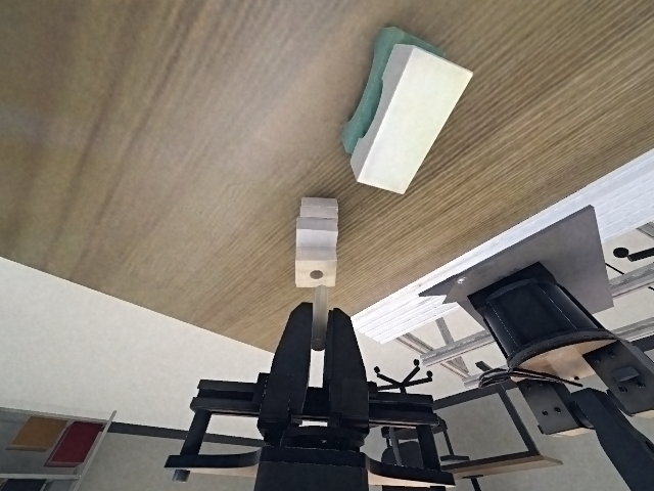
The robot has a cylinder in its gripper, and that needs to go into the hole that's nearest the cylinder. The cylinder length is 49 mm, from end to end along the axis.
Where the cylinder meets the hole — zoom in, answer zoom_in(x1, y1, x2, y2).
zoom_in(250, 240, 360, 350)
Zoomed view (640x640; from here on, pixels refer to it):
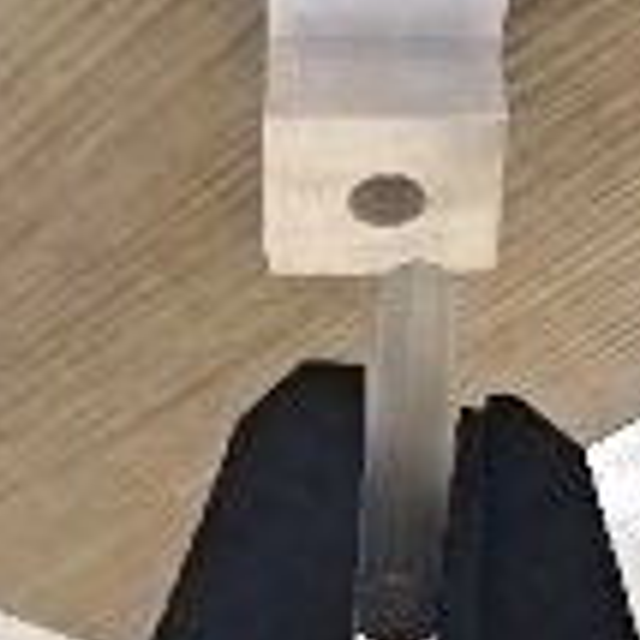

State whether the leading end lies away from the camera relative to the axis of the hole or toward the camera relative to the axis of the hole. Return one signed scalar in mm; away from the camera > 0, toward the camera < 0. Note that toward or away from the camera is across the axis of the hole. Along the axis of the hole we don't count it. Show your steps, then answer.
Leading end at [419, 290], hole at [387, 202]
Gap along the axis ≈ 13.3 mm
Pushed straight in, it lands at [414, 206]
Its miss has a component of 5.2 px away from the camera
Scale that way ≈ 5.28 px/mm
Offset = 5.2 / 5.28 = 1.0 mm
So: +1.0

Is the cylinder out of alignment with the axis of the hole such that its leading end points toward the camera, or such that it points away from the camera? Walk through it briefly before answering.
If it were straight, the cylinder would be seen about 52° from end-on
It's seen about 35° from end-on
Its back end leans 52 - 35 = 17° toward the camera, so its leading end points away from the camera
So: Away

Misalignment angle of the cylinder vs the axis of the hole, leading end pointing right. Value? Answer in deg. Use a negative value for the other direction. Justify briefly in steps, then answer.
Leading end at [419, 290]
30 mm back along its center line: [407, 464]
If it were straight, that would be at [432, 521]
The difference has a component of 22.4 px left
At about 9.83 px/mm, that's 22.4 / 9.83 = 2.3 mm
Its back end leans asin(2.3 / 30) = 4° that way, so its leading end points right
So: +4
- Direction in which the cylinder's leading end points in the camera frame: [0.02, -0.41, 0.91]
